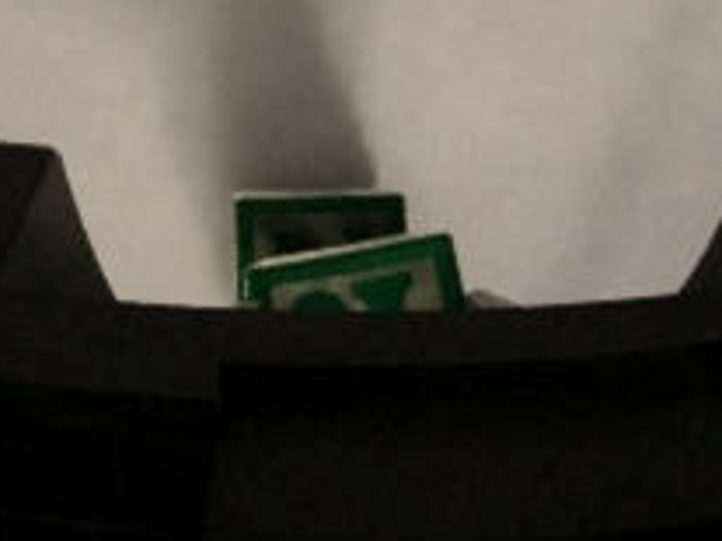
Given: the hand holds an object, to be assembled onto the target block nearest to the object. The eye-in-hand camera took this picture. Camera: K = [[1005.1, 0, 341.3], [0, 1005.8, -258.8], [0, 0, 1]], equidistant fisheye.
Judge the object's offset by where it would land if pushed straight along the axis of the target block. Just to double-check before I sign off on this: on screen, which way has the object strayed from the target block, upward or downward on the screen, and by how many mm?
Downward, 8 mm
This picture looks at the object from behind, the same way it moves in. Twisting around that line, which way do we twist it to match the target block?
Clockwise.
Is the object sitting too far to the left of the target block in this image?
No
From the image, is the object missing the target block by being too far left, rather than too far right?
No
